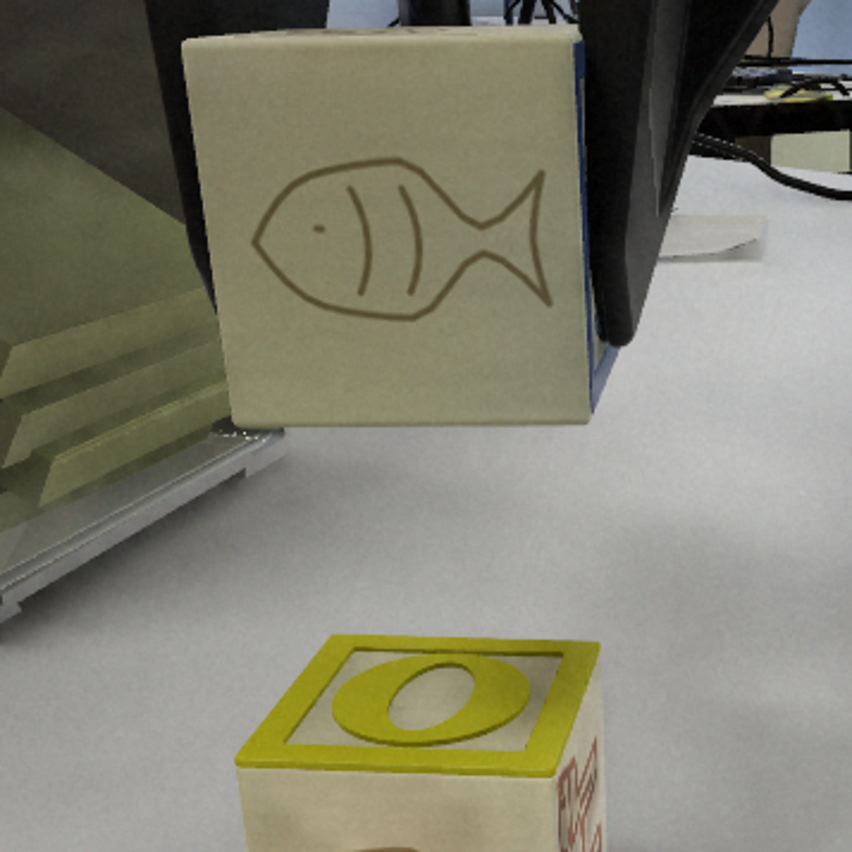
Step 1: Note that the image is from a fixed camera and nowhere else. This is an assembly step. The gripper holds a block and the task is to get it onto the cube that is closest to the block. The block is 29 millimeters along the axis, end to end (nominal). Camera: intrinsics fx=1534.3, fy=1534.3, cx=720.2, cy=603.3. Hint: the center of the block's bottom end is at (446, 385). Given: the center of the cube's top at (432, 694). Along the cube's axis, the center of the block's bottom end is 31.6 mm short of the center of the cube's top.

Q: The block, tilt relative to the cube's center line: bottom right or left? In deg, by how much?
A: Right, 1 degree

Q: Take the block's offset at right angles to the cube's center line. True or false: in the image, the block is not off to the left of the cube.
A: True

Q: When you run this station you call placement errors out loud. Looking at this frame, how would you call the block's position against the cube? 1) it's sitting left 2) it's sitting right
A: 2

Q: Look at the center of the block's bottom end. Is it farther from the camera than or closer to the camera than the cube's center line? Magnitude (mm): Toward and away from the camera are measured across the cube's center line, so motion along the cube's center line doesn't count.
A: Closer, 3.9 mm

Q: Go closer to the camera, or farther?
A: Farther.

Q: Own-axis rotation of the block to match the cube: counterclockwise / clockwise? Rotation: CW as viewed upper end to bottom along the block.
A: Clockwise

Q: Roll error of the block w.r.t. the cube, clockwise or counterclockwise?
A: Counterclockwise

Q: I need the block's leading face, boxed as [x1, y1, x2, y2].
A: [229, 347, 624, 430]

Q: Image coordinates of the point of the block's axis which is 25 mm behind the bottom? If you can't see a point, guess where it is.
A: (421, 86)

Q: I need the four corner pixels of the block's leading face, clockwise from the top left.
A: (229, 430), (327, 350), (624, 347), (592, 427)

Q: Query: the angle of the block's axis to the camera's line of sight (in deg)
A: 77 degrees

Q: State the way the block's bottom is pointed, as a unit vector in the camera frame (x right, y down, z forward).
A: [0.02, 0.93, 0.37]

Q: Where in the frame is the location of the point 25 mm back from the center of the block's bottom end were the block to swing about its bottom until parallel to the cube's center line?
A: (426, 86)

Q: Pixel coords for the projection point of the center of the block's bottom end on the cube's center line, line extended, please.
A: (407, 376)

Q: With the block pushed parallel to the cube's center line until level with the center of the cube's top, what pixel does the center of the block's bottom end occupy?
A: (468, 708)
